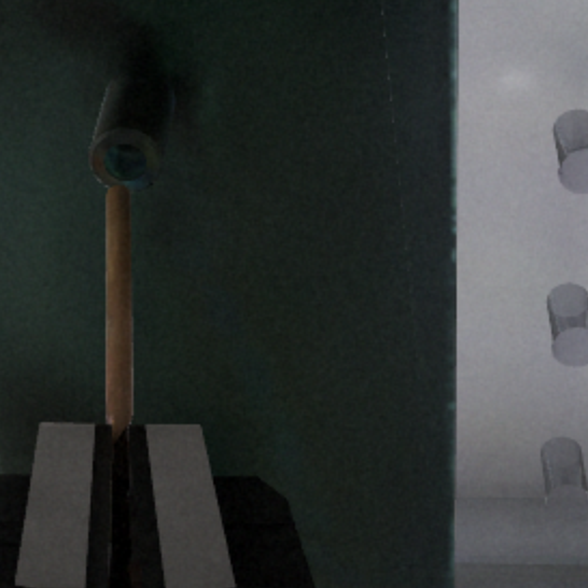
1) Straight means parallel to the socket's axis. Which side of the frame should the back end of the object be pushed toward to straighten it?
Left

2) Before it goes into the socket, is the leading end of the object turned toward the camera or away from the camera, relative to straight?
toward

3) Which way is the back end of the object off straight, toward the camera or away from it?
Away from the camera, by 14°.
